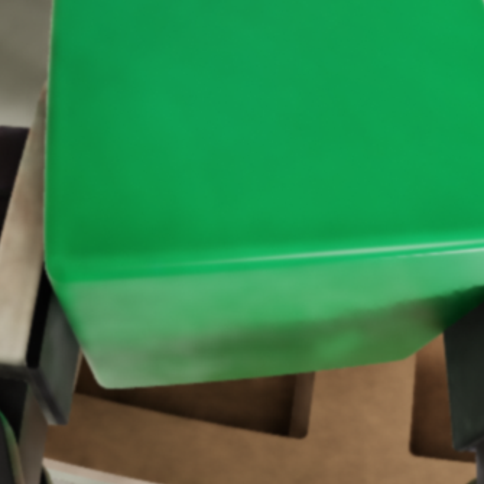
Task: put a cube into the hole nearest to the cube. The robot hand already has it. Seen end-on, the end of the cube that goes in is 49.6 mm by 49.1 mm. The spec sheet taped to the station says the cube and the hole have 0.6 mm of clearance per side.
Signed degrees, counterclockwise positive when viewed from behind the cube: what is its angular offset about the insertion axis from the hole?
+16.4

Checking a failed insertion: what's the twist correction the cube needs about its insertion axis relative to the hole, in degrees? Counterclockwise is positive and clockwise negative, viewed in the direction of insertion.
-16.4°

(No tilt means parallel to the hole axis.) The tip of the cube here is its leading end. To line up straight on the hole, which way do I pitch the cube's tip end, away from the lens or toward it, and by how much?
Toward the lens, 2.6°

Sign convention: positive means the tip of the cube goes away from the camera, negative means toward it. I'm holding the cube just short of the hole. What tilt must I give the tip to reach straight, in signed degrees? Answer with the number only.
-2.6

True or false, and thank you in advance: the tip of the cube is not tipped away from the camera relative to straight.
False

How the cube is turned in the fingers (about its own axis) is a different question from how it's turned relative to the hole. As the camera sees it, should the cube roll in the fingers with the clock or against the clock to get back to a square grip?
with the clock

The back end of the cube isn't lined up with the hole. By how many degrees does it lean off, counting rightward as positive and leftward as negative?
-3.1°

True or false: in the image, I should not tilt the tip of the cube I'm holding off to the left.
False

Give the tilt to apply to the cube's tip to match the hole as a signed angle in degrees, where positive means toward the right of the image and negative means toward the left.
-3.1°
